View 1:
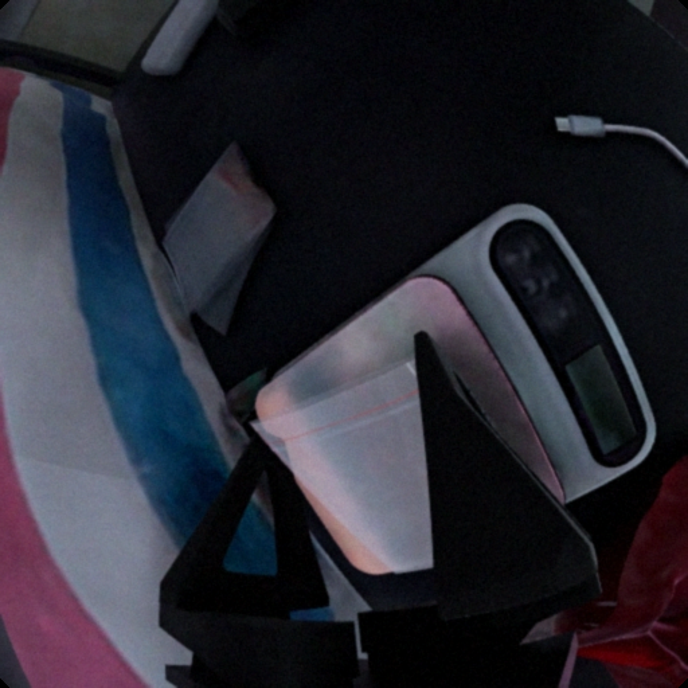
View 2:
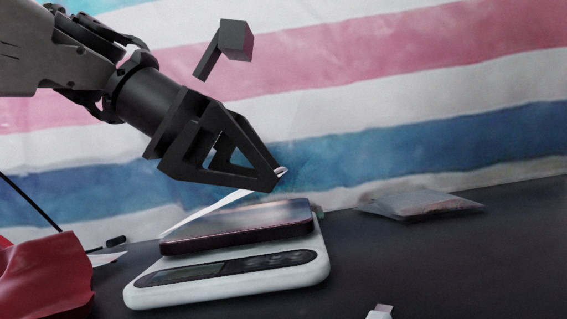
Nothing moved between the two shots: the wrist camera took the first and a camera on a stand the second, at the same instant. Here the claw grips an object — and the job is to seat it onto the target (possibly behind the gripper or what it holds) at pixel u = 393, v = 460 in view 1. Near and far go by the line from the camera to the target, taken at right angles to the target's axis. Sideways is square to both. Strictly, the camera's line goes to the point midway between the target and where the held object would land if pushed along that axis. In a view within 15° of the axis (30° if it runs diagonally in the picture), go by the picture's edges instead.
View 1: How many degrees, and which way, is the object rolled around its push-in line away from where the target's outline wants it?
2° clockwise.
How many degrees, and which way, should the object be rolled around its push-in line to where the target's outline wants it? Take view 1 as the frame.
2° counterclockwise.
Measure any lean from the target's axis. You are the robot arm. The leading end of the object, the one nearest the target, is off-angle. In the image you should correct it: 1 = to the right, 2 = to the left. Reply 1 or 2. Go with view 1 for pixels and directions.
1
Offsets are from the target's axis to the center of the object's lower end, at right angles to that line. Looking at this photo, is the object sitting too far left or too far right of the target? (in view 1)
It's sitting too far right.
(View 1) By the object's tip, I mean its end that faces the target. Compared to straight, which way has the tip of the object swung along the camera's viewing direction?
Toward the camera
